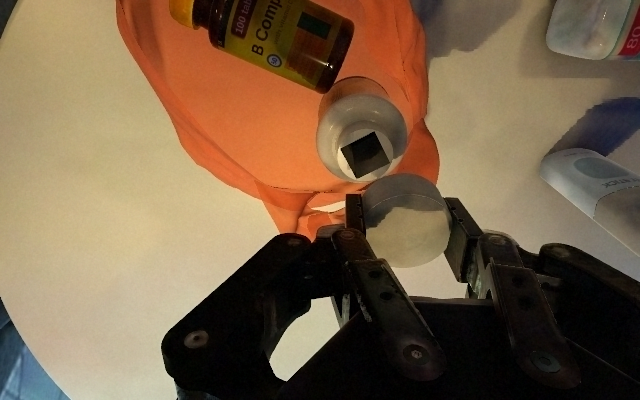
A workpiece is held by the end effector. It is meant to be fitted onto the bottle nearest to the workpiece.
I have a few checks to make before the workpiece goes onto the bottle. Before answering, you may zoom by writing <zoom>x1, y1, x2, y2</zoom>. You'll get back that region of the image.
<zoom>290, 80, 480, 270</zoom>
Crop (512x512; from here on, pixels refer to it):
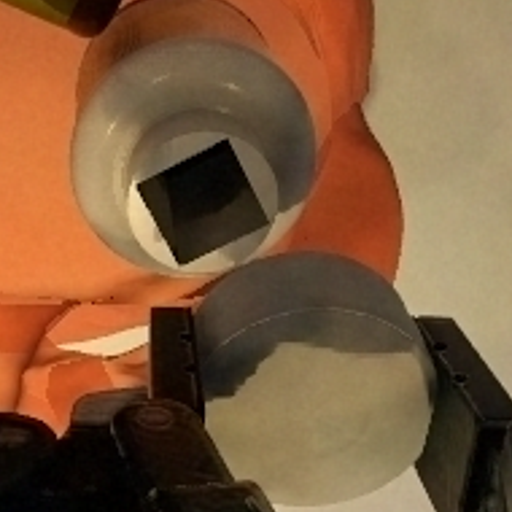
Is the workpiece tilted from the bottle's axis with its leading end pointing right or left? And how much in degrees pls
right, 4°
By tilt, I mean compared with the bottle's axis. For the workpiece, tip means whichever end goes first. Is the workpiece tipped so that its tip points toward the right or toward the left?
Its tip points toward the right.
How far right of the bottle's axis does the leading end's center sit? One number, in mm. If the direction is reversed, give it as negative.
9
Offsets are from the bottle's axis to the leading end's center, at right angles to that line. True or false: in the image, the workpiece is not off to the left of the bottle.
True
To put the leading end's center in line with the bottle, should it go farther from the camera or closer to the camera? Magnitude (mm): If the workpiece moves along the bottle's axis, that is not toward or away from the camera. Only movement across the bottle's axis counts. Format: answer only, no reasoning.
closer, 14 mm
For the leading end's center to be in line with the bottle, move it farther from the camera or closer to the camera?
closer
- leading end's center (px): (297,347)
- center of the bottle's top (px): (202,204)
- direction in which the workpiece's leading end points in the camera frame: [0.06, -0.54, 0.84]
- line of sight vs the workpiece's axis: 35°
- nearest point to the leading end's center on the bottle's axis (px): (226,296)
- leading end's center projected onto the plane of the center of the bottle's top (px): (261,249)
